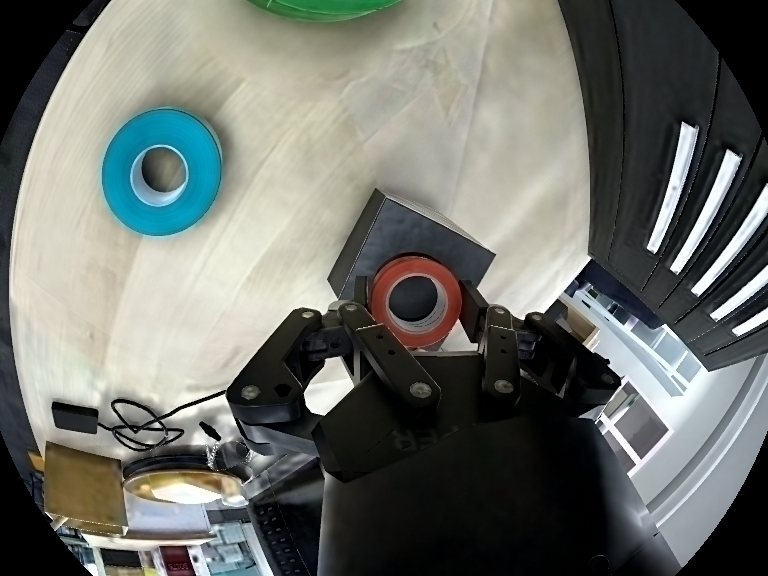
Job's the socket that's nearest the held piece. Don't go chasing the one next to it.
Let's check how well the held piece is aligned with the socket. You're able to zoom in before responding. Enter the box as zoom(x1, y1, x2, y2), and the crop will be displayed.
zoom(310, 210, 480, 380)
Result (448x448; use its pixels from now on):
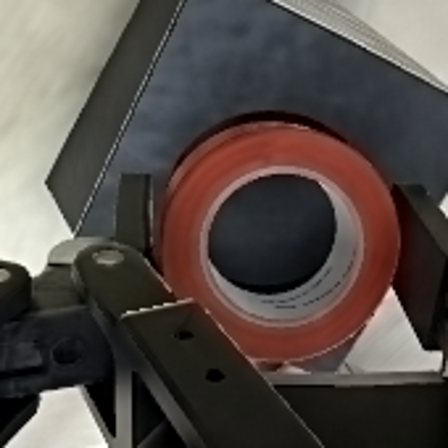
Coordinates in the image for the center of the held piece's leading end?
(269, 228)
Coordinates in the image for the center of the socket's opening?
(269, 211)
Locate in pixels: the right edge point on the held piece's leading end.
(373, 202)
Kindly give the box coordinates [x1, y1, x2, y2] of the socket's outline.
[164, 111, 372, 304]
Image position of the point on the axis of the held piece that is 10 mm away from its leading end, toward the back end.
(275, 237)
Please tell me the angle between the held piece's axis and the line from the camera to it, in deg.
14
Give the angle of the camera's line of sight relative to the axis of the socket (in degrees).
21
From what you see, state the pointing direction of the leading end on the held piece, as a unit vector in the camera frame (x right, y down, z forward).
[-0.05, -0.17, 0.98]
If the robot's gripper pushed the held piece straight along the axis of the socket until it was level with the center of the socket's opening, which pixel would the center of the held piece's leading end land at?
(265, 208)
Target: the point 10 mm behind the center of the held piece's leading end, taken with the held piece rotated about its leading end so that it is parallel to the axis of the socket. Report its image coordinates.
(273, 245)
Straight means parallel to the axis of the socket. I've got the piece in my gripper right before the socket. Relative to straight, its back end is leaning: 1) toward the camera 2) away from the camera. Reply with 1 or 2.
1
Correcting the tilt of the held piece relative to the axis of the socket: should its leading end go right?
yes
